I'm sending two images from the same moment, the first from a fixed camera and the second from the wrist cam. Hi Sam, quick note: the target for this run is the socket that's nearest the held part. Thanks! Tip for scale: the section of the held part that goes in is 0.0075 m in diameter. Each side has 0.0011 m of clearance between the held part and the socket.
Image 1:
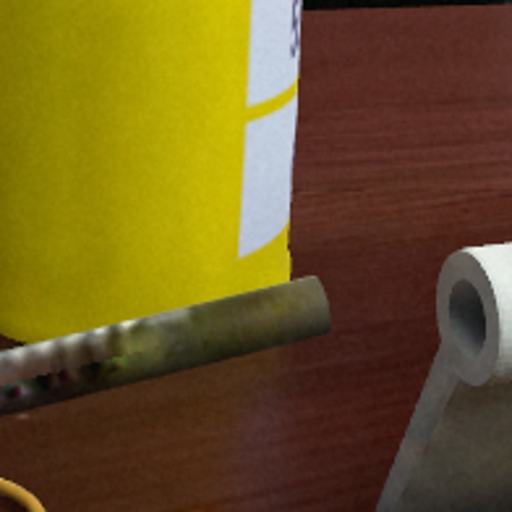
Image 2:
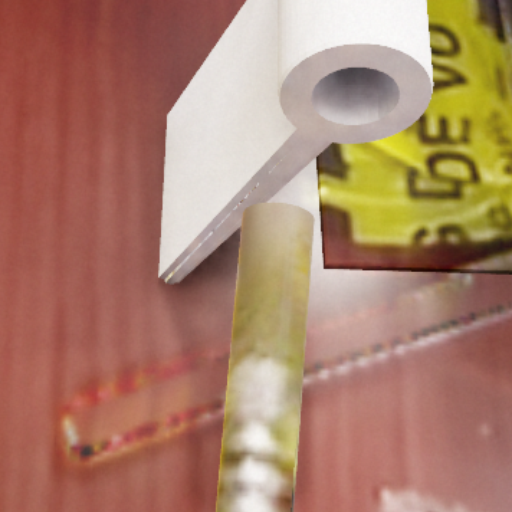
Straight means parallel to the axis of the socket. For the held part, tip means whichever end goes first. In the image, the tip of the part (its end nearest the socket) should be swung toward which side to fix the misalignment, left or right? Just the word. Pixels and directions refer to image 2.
left
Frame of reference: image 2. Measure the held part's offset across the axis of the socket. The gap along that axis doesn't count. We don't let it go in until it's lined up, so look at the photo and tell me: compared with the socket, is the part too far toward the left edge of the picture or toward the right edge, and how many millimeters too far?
Toward the left edge, 8.4 mm
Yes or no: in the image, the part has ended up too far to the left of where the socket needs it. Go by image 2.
Yes
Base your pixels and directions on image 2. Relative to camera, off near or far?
Near
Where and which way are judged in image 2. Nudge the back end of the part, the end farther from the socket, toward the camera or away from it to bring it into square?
Toward the camera
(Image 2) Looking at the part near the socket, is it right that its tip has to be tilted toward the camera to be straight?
No
